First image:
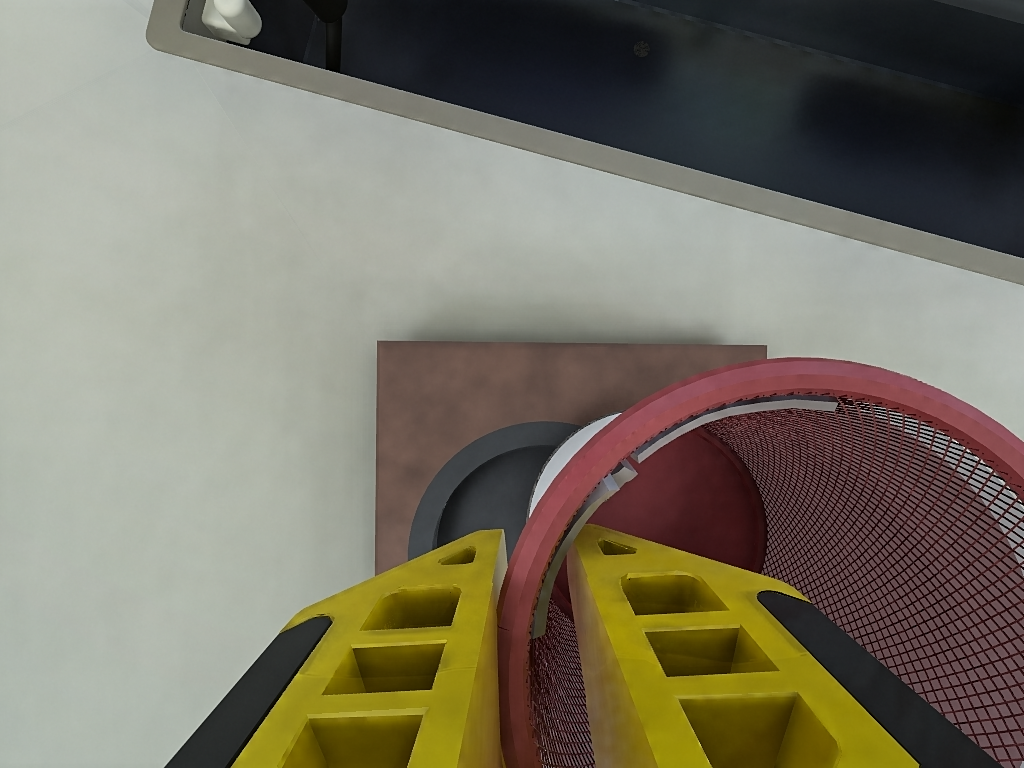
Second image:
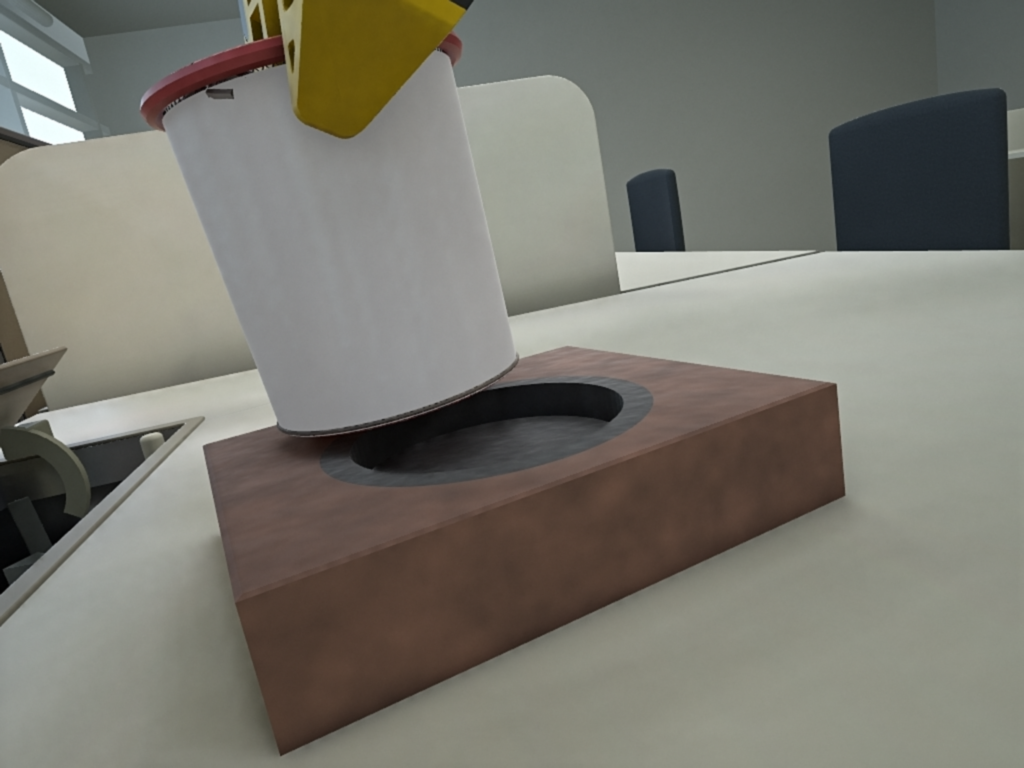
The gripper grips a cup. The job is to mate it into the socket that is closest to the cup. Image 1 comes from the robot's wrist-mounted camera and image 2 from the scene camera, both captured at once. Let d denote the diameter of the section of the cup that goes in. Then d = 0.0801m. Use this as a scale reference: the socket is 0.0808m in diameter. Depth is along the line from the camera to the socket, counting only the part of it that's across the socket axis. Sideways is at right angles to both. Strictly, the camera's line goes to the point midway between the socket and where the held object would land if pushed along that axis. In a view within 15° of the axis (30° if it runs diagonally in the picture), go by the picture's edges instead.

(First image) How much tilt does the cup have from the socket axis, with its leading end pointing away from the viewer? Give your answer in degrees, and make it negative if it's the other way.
4
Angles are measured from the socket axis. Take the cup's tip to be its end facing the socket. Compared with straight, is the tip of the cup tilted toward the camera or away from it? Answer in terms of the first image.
The tip is tilted 4° away from the camera.
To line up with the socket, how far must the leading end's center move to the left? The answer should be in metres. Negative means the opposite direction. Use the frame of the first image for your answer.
0.036
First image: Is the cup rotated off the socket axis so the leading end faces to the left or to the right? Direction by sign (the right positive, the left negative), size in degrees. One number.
-2
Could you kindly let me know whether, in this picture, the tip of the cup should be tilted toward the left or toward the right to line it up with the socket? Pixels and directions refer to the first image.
The tip should be tilted toward the right.
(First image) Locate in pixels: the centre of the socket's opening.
(545, 559)
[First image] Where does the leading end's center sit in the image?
(646, 528)
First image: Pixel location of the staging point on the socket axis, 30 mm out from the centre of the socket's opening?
(550, 596)
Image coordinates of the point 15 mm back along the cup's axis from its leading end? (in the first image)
(658, 539)
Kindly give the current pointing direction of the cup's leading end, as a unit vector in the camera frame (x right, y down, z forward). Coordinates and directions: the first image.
[0.02, 0.06, 1.00]
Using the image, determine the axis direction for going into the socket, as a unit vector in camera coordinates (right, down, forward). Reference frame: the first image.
[0.02, -0.01, 1.00]
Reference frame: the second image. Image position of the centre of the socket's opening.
(486, 420)
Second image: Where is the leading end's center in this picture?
(401, 391)
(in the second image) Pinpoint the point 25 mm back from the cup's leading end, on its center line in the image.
(379, 317)
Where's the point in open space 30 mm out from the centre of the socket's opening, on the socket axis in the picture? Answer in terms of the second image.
(467, 321)
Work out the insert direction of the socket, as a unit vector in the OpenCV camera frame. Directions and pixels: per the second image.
[0.18, 0.96, 0.22]
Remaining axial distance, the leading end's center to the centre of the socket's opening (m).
0.008 m
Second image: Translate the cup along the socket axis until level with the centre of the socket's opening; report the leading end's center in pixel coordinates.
(407, 415)
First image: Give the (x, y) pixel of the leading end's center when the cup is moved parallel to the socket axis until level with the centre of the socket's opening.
(640, 521)
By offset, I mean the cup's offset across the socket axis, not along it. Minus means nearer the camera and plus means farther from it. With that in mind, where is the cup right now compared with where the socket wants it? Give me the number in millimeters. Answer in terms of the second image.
+27 mm
